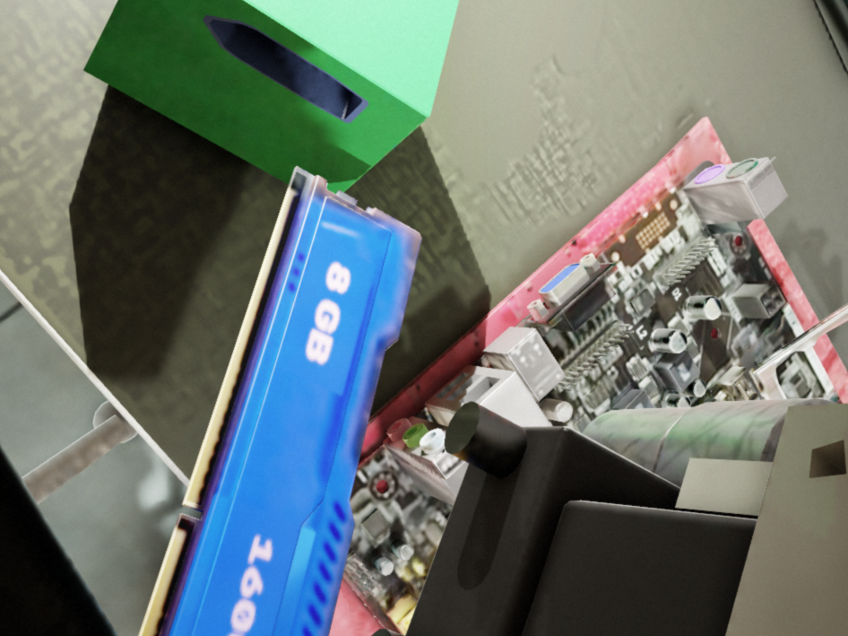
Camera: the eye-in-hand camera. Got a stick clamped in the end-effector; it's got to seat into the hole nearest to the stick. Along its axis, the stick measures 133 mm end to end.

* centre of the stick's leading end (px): (357, 202)
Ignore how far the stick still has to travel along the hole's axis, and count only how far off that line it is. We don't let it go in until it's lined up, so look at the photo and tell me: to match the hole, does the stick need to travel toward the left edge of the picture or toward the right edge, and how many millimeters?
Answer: Toward the left edge, 24.6 mm
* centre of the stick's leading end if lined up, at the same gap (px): (257, 142)
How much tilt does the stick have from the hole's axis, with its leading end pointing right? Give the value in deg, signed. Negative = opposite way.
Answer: 0
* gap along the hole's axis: 22.3 mm
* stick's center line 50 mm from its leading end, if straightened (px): (302, 399)
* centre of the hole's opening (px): (285, 67)
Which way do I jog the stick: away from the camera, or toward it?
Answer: toward
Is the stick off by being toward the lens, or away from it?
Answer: Away from the lens, 8.8 mm.
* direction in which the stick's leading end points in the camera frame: [0.19, -0.86, 0.48]
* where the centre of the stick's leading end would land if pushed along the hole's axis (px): (378, 129)
